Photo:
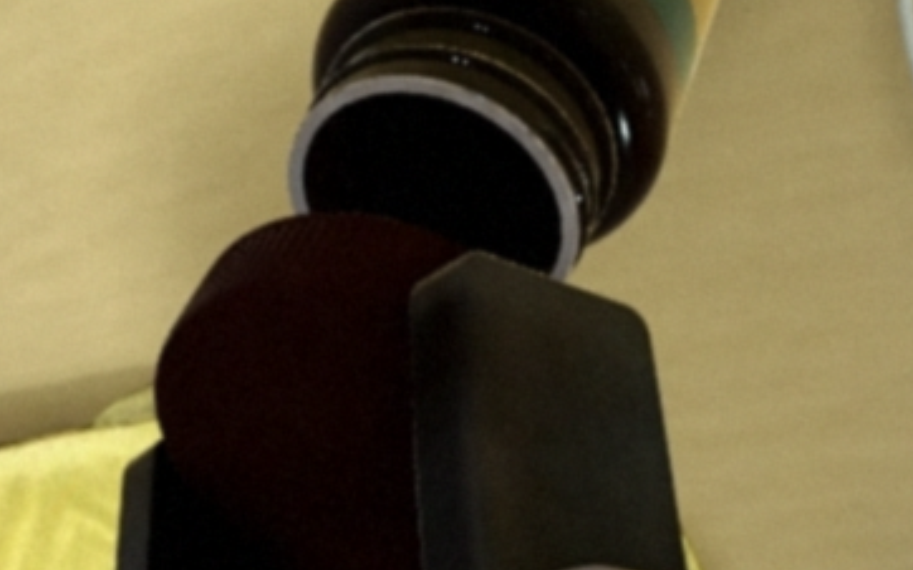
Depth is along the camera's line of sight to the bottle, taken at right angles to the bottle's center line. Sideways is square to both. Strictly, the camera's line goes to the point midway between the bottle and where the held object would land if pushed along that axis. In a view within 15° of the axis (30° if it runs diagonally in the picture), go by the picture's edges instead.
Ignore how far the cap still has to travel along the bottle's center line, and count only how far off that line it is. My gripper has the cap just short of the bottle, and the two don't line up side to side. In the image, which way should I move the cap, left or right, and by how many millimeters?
Left, 5 mm
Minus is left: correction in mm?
-5 mm
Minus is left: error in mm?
5 mm
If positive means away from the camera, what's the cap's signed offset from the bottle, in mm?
-4 mm
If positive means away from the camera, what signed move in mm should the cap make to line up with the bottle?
+4 mm
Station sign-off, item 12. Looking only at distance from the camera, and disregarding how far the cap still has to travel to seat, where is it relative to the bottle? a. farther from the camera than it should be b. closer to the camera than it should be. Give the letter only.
b
